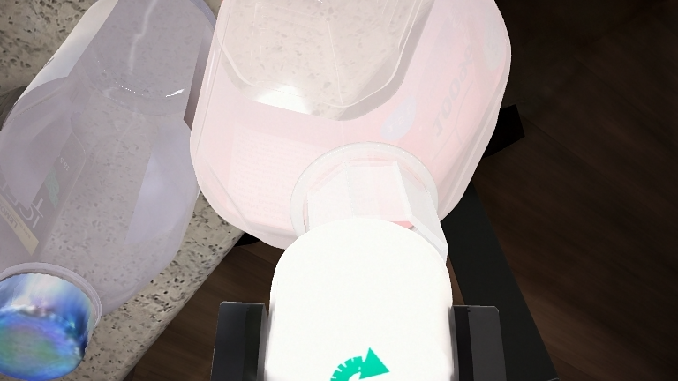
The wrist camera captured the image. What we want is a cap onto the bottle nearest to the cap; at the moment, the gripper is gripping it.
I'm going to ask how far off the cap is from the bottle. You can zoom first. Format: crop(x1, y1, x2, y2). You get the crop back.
crop(230, 51, 560, 381)
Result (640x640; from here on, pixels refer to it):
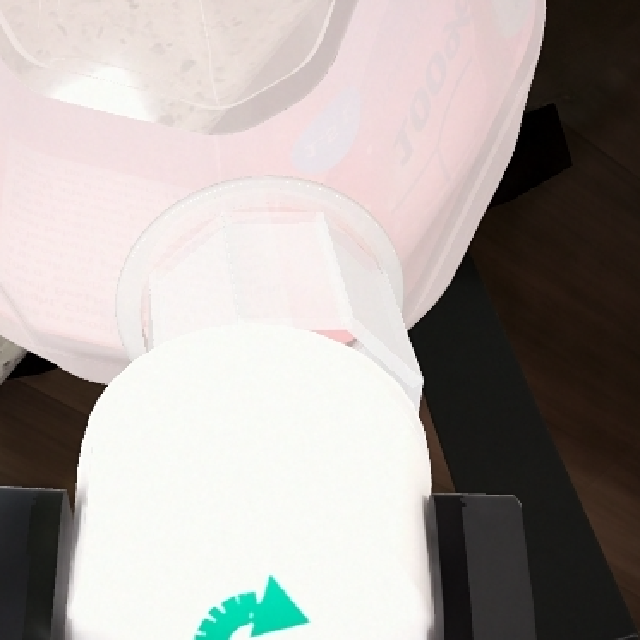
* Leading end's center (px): x=254, y=464
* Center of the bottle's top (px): x=287, y=425
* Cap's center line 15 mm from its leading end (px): x=253, y=580
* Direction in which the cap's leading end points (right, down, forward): [0.03, -0.54, 0.84]
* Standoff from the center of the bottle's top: 5.6 mm
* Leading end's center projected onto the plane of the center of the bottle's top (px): x=248, y=427
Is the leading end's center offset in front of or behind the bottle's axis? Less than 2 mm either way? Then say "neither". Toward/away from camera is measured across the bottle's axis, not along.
neither
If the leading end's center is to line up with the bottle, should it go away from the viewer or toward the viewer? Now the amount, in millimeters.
0.7 mm away
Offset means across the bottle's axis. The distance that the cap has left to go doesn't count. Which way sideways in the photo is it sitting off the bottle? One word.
left
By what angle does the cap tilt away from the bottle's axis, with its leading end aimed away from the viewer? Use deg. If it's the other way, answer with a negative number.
1
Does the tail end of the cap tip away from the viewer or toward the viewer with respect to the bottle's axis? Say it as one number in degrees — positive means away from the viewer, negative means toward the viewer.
-1
